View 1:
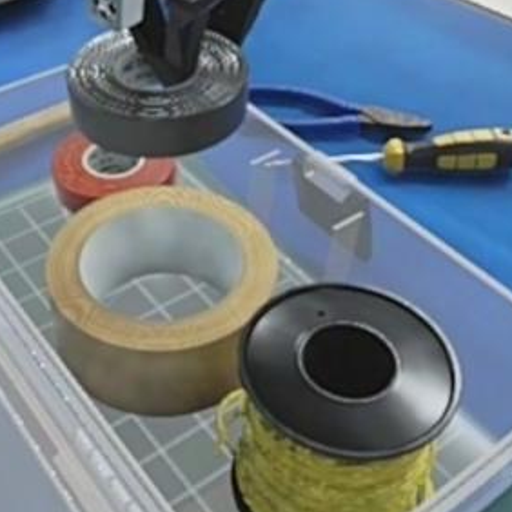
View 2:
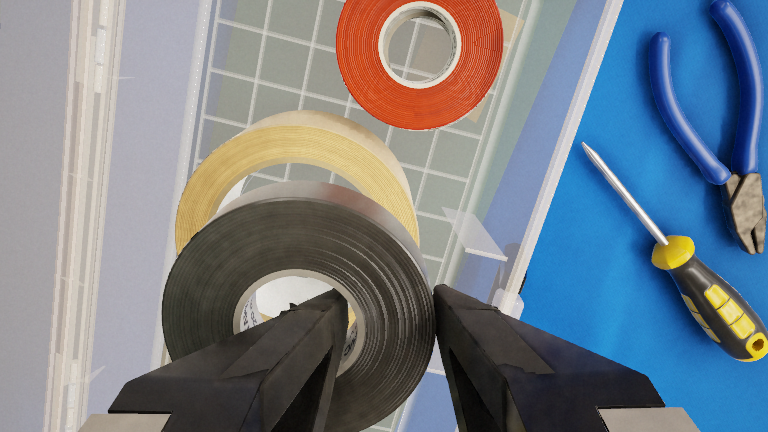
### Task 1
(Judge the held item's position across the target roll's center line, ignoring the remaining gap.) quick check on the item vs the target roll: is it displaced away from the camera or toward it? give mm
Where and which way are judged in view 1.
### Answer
away from the camera, 18 mm

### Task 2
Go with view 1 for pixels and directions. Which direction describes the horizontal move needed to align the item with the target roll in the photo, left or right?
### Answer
Left
